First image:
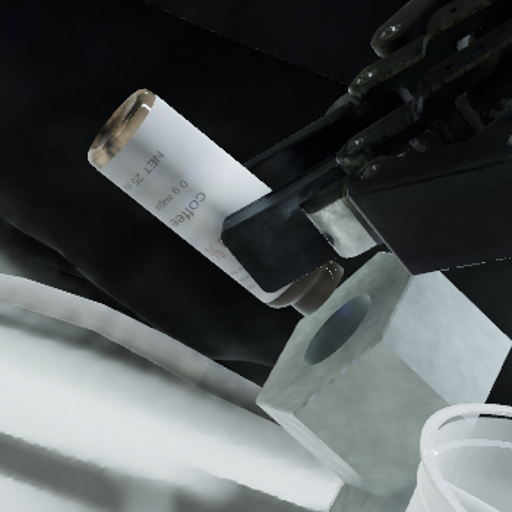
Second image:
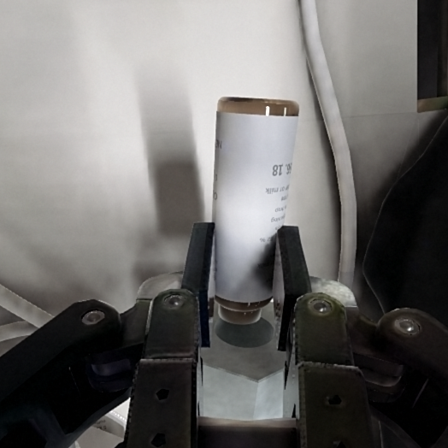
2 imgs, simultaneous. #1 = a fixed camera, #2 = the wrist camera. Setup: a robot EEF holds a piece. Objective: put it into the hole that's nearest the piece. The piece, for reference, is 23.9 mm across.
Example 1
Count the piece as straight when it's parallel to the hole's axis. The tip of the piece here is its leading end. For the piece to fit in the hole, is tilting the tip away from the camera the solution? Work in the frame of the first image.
Yes

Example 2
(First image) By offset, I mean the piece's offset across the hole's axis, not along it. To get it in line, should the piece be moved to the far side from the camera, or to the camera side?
To the far side from the camera, 6.0 mm.

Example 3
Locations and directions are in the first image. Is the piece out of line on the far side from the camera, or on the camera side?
On the camera side, 6.0 mm.

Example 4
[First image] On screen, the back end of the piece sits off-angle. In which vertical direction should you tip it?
Up

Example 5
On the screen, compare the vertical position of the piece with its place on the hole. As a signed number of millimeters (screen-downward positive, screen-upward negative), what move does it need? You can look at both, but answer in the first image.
+4.8 mm

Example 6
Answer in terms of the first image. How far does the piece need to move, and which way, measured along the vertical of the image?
4.8 mm toward the bottom

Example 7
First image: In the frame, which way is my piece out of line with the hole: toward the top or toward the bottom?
top
